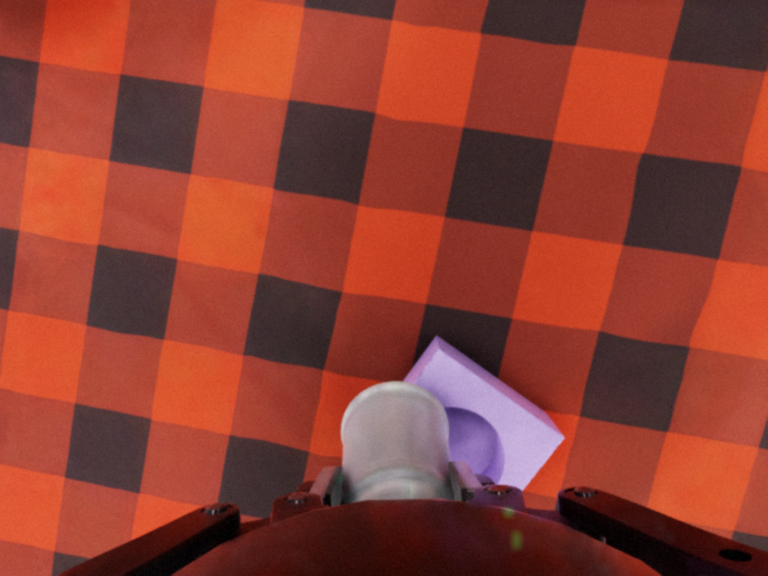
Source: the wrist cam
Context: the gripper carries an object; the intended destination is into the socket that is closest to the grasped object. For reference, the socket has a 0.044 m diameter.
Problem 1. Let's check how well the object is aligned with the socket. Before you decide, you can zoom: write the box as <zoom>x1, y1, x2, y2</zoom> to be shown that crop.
<zoom>220, 160, 610, 550</zoom>
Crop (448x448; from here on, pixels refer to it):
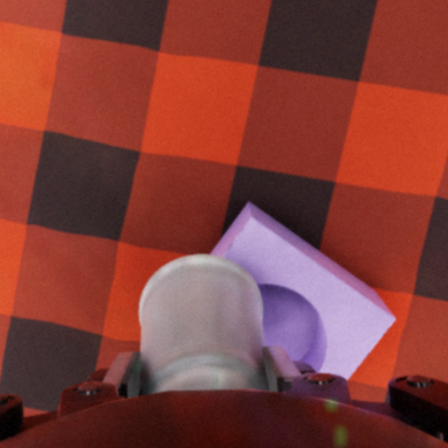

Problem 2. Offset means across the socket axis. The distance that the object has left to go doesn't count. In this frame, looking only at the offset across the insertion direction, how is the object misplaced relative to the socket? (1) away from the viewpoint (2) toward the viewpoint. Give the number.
2

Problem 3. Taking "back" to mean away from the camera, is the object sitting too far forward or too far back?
too far forward

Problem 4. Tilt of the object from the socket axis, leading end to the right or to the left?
left

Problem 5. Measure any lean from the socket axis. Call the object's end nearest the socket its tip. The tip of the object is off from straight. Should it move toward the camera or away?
away

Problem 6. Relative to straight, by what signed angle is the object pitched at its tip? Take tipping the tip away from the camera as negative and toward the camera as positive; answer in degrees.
+13°

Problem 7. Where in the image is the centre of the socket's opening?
(265, 343)

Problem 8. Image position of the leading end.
(200, 307)

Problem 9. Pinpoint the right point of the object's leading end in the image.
(262, 305)

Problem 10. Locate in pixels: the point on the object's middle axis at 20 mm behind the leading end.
(202, 344)

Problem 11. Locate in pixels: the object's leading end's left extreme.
(139, 309)

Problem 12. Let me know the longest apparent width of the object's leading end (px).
122 px

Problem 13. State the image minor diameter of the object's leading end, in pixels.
105 px

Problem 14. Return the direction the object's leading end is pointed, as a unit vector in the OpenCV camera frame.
[-0.01, -0.31, 0.95]

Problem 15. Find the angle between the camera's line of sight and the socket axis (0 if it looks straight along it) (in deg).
25°

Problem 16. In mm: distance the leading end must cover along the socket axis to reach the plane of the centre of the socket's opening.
6.2 mm

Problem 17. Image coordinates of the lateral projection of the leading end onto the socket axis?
(266, 350)

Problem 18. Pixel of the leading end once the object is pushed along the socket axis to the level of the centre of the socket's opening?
(201, 301)
